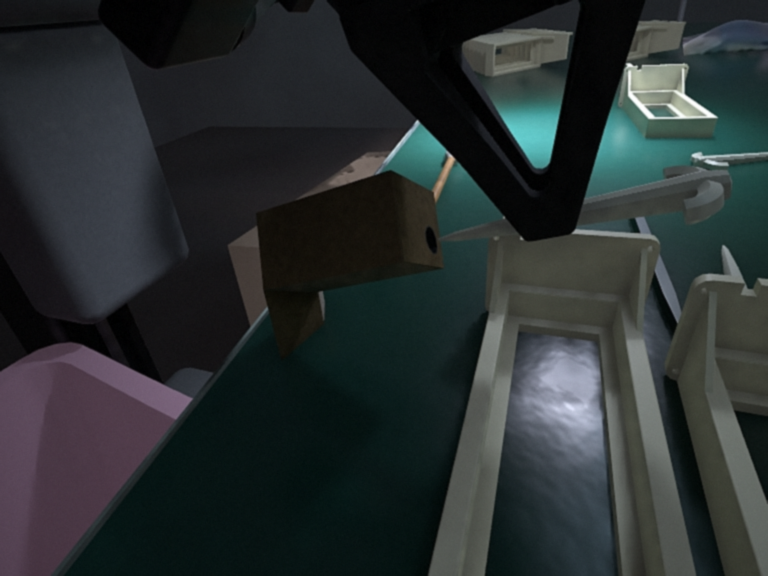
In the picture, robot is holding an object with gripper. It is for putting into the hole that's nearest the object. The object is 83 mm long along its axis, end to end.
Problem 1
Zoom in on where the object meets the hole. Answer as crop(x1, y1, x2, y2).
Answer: crop(410, 150, 550, 290)
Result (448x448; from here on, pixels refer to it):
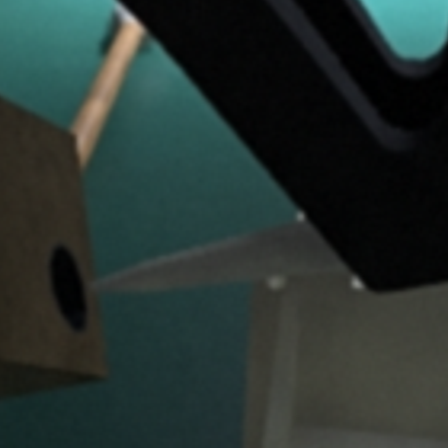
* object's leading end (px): (91, 287)
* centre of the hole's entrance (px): (69, 289)
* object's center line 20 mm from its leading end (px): (272, 252)
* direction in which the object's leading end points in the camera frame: [-0.88, 0.13, 0.46]
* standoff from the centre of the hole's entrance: 0.0019 m
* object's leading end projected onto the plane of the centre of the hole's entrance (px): (75, 291)
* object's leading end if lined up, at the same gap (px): (85, 285)
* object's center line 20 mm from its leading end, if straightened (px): (270, 248)
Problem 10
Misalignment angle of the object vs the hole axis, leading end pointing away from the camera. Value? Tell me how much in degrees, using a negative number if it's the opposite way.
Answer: -2
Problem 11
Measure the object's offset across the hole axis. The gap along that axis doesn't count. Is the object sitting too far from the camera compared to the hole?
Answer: Yes
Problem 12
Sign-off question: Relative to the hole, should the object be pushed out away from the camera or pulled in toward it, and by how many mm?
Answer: In toward the camera, 1.6 mm
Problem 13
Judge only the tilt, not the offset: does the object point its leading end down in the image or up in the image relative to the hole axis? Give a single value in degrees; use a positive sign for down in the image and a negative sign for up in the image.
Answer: -1
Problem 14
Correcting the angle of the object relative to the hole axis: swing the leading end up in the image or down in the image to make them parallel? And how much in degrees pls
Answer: down, 1°
